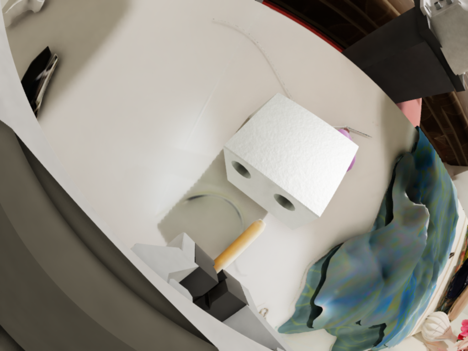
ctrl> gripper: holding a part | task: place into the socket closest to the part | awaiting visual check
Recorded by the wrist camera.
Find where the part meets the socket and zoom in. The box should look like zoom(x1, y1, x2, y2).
zoom(190, 170, 310, 290)
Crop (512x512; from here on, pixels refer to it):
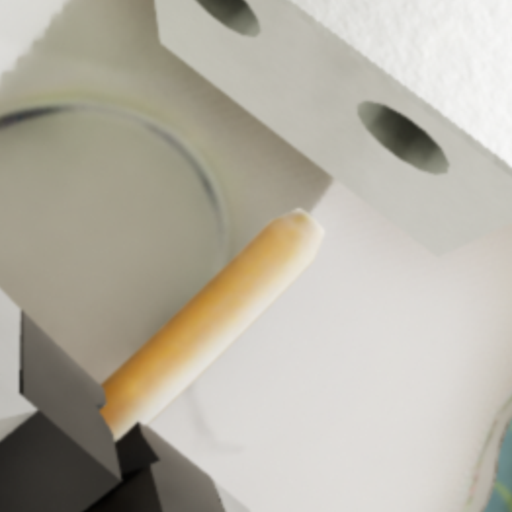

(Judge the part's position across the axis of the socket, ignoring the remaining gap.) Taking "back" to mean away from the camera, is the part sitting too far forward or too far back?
too far back

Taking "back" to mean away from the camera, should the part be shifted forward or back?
forward

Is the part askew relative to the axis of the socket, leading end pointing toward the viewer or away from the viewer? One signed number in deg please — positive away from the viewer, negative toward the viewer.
0

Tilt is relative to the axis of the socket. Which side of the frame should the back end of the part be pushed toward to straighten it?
Right

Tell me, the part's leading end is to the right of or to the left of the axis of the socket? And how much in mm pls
Left, 1.9 mm

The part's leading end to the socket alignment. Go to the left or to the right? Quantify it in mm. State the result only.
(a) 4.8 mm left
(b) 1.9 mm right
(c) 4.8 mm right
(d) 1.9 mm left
b

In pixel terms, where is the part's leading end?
[311, 221]

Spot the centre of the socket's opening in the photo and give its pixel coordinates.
[402, 138]

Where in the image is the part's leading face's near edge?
[314, 216]

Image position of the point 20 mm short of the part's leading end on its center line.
[144, 386]

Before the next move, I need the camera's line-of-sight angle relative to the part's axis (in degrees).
79°

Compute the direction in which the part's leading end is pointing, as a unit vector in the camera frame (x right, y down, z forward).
[0.71, -0.66, 0.26]

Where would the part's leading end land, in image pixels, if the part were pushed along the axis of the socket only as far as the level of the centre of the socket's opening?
[381, 131]

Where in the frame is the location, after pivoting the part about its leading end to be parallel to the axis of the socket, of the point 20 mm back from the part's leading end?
[160, 400]
